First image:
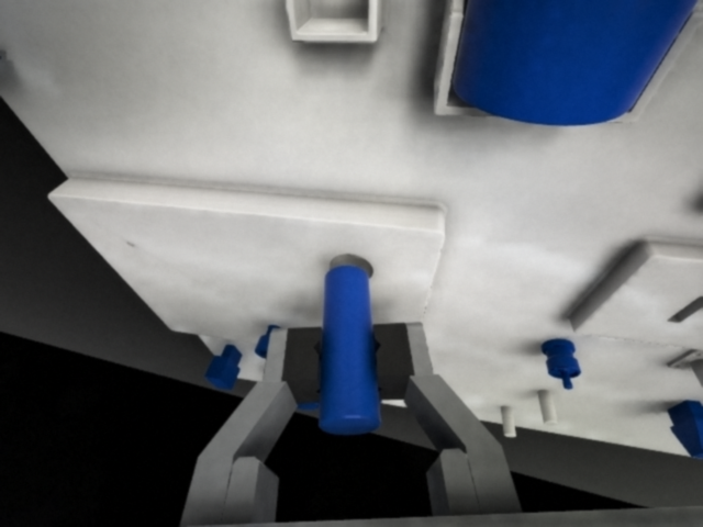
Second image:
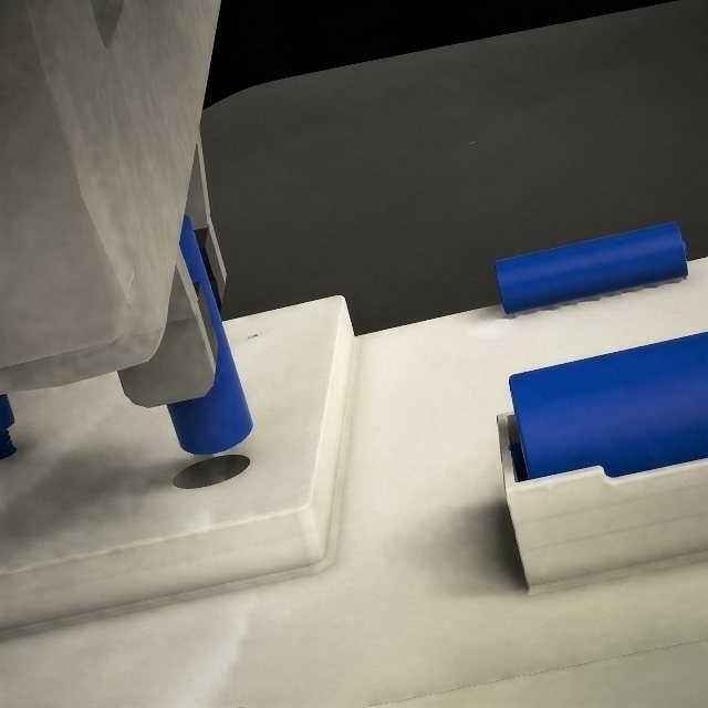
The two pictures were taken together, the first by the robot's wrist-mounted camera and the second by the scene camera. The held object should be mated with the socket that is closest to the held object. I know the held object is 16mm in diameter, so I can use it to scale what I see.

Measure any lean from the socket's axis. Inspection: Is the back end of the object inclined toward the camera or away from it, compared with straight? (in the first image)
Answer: The back end is inclined 3° toward the camera.
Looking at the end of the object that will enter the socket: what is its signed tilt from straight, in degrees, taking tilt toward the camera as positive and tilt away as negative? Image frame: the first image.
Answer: -3°
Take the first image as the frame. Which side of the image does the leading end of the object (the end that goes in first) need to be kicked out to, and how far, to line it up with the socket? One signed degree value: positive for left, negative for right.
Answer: -11°
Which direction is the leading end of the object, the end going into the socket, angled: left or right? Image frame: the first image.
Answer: left
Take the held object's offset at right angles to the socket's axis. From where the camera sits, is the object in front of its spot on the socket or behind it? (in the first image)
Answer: in front
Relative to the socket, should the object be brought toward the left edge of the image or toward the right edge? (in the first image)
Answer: It should be brought toward the right edge.
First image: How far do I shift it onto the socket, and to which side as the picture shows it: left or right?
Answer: 0.8 mm to the right
